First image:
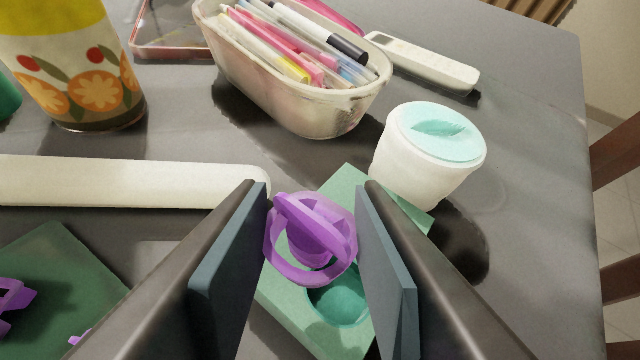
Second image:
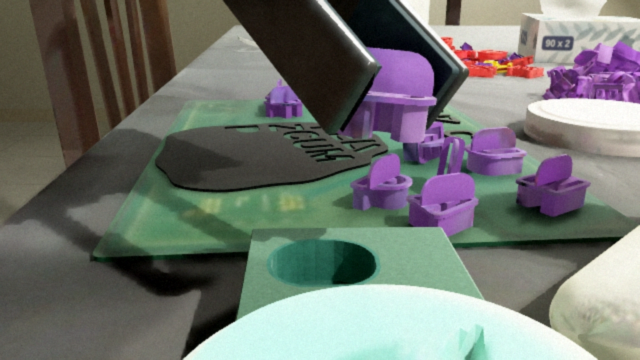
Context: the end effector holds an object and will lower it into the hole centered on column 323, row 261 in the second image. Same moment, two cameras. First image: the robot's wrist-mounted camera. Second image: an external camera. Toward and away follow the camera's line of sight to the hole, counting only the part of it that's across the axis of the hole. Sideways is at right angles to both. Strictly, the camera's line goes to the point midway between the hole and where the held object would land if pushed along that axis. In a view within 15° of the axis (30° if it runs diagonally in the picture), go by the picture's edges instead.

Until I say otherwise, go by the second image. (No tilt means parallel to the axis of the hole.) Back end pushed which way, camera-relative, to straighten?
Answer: Toward the camera.
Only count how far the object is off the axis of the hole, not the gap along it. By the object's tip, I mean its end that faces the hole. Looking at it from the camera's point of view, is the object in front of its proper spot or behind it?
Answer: behind
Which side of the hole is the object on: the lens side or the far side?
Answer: the far side
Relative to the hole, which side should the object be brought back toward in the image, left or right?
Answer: Left
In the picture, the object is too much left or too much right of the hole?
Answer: Too much right
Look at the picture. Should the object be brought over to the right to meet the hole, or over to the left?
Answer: left
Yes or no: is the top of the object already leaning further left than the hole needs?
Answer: no
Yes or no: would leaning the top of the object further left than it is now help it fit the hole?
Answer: yes
